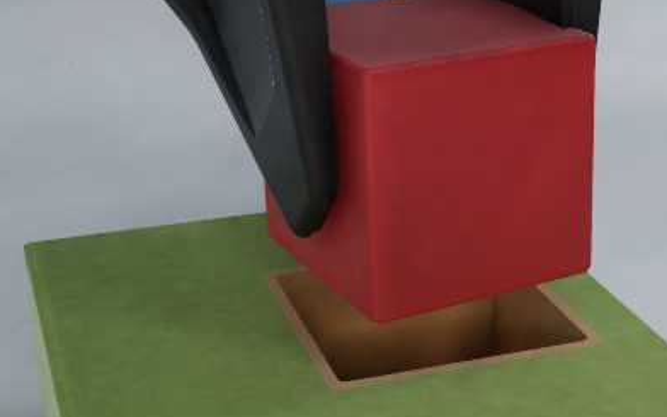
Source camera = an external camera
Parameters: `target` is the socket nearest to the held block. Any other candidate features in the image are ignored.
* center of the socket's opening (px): x=424, y=306
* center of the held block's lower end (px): x=424, y=255
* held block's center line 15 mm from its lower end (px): x=422, y=136
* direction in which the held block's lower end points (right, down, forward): [0.00, 0.94, 0.34]
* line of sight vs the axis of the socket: 65.3 degrees
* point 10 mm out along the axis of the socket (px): x=423, y=229
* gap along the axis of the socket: 6.4 mm
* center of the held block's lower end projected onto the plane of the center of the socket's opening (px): x=425, y=303
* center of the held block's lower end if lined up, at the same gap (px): x=423, y=257
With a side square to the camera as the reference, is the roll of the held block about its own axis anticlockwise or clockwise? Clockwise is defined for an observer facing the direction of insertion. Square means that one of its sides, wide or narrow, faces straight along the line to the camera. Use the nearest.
anticlockwise
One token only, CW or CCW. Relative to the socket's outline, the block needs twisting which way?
CW
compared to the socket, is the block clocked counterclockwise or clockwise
counterclockwise
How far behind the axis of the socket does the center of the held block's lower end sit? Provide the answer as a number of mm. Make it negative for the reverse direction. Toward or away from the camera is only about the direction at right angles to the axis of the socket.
0.6
